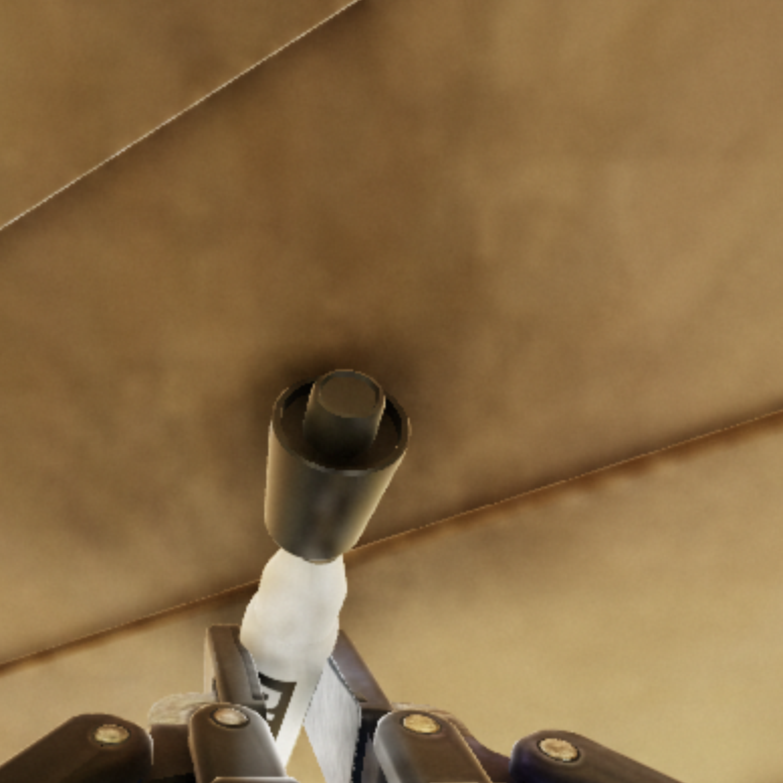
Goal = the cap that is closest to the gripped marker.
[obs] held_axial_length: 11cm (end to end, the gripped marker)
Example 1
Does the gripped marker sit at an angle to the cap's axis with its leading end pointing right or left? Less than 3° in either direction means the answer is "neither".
neither

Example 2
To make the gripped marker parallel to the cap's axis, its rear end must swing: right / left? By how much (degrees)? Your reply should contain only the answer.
right, 1°

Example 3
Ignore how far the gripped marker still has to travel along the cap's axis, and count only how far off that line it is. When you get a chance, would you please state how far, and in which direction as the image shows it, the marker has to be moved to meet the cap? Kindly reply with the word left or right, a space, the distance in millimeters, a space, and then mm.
left 1.6 mm

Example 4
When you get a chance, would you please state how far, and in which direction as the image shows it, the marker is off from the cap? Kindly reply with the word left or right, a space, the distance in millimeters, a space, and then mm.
right 1.6 mm

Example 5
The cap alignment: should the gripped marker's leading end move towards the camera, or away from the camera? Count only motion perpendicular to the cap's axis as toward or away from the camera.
away

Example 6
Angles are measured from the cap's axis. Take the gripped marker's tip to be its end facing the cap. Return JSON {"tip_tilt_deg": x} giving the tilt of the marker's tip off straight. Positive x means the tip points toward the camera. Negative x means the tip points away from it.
{"tip_tilt_deg": -4}

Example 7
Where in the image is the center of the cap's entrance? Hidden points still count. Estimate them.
[312, 521]

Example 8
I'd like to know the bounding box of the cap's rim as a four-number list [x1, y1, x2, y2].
[266, 486, 359, 559]

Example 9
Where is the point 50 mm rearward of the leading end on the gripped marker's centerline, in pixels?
[267, 698]

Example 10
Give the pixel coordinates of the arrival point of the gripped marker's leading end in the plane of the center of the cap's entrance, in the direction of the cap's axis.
[320, 532]
